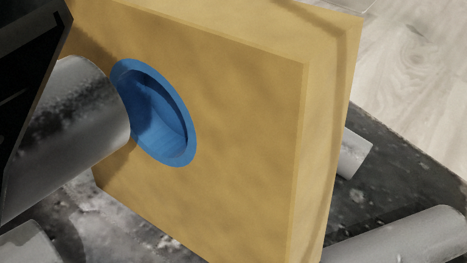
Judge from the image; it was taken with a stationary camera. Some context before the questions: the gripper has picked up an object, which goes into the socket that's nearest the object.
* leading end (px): (96, 102)
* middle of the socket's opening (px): (150, 115)
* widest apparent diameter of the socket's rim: 101 px
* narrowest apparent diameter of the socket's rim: 51 px
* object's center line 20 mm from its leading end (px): (38, 134)
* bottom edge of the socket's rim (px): (177, 157)
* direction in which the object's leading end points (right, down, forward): [0.62, -0.49, 0.61]
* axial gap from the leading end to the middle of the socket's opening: 14 mm
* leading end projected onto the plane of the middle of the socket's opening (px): (130, 83)

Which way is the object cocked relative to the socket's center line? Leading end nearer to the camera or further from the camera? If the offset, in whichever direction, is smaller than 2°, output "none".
none

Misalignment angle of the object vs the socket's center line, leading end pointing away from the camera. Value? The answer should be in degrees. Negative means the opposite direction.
-0.7
